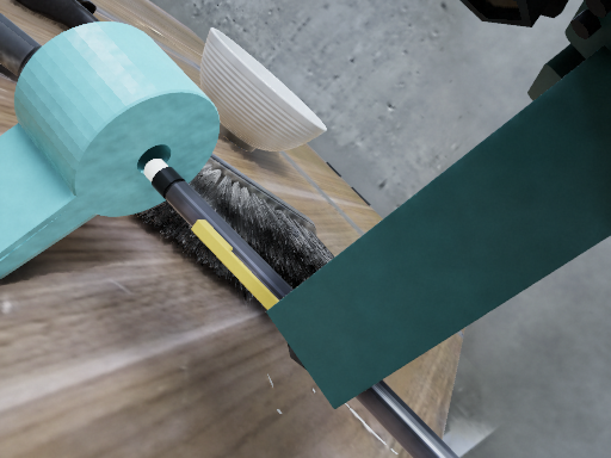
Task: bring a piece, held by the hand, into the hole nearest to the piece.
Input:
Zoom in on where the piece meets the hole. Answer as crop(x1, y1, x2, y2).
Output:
crop(80, 130, 200, 250)
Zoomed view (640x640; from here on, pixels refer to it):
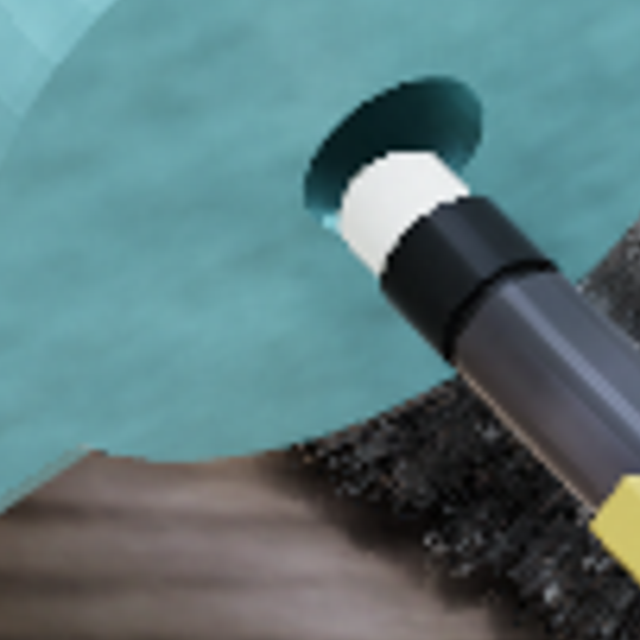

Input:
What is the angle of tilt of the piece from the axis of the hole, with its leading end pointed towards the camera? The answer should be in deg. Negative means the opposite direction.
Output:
-1

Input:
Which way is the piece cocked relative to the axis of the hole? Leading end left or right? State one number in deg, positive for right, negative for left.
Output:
-3

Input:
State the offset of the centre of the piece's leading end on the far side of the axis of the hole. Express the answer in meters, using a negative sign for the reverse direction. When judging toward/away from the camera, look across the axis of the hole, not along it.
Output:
-0.0027

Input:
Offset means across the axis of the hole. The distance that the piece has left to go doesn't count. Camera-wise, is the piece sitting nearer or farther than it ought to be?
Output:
nearer
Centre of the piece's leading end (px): [383, 191]
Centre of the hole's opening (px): [395, 156]
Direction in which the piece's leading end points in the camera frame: [-0.70, -0.66, 0.27]
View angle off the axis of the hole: 56°
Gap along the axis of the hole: 0.0030 m
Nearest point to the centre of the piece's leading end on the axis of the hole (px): [428, 194]
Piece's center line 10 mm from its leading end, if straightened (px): [495, 323]
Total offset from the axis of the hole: 0.0032 m
